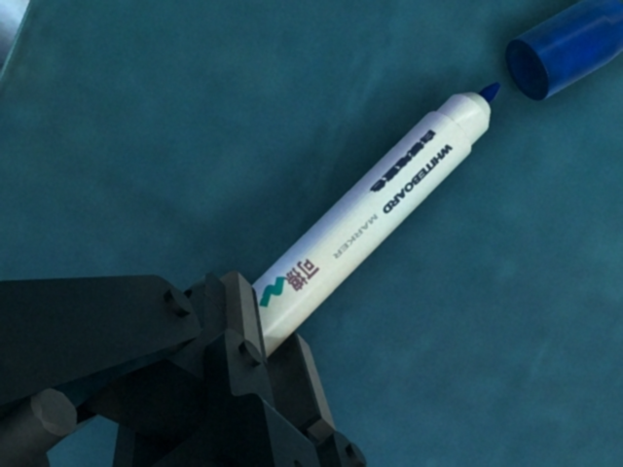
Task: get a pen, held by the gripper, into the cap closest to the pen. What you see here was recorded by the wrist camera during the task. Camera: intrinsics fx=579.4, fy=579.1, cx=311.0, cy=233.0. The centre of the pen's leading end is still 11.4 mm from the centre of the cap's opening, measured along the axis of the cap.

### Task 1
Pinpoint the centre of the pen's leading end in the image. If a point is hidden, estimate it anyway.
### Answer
(497, 84)
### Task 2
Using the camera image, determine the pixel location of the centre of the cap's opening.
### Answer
(525, 71)
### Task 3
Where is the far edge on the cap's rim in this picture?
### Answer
(515, 77)
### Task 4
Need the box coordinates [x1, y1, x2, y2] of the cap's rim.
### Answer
[510, 48, 541, 92]
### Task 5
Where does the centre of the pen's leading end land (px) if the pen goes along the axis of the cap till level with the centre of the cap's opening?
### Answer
(532, 64)
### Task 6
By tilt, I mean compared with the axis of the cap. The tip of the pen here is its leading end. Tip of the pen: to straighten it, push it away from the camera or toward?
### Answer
Toward
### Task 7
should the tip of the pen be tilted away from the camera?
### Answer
no
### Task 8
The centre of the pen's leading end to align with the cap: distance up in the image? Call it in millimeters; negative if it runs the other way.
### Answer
-1
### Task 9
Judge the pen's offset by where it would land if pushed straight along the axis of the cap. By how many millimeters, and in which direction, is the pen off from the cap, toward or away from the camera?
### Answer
5 mm toward the camera
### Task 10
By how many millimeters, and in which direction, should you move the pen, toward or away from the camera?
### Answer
5 mm away from the camera
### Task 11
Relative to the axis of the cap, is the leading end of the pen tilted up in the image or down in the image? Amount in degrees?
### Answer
14 degrees up
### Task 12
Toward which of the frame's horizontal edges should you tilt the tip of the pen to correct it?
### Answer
Toward the bottom edge
